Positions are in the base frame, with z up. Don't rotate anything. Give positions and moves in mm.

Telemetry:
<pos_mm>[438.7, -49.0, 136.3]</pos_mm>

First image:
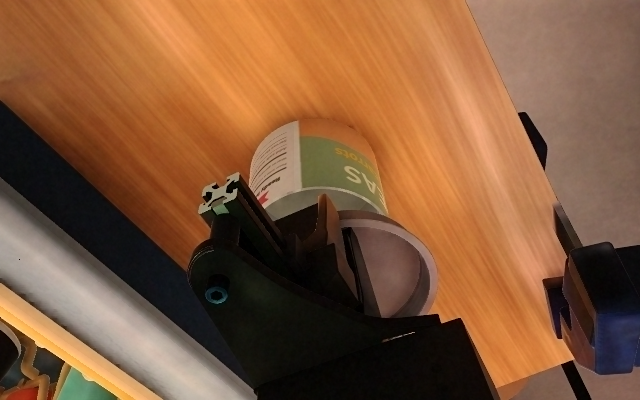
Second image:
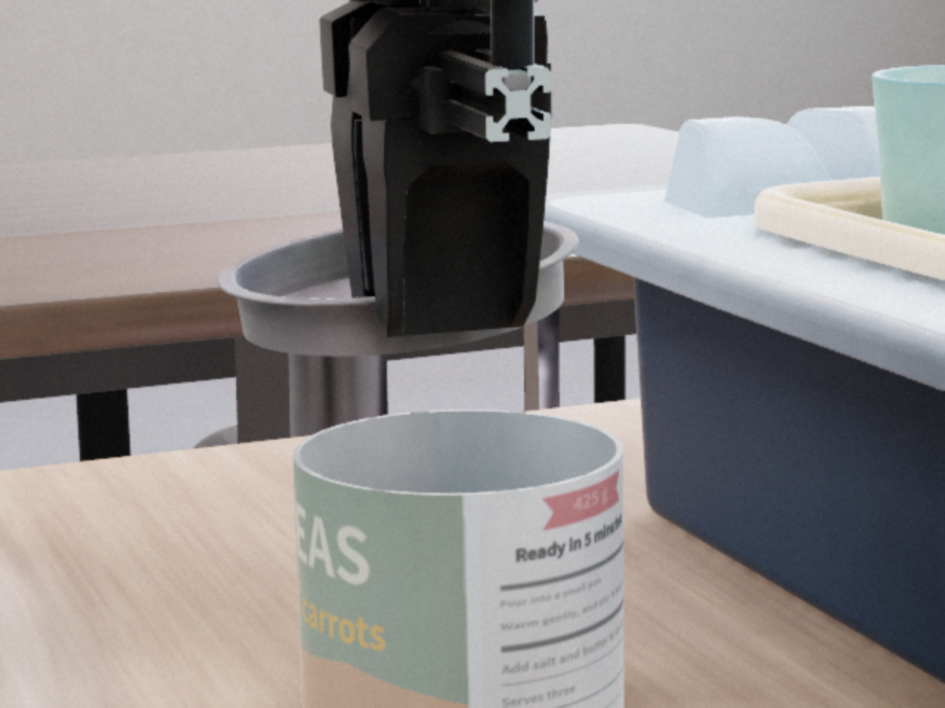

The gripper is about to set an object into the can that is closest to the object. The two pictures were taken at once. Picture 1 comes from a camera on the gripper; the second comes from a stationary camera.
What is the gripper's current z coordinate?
136.3
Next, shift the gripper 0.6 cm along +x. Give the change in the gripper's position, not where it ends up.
[6.0, 0.0, 0.0]
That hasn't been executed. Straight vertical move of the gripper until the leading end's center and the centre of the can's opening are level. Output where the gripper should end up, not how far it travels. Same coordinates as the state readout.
[438.7, -49.0, 107.5]
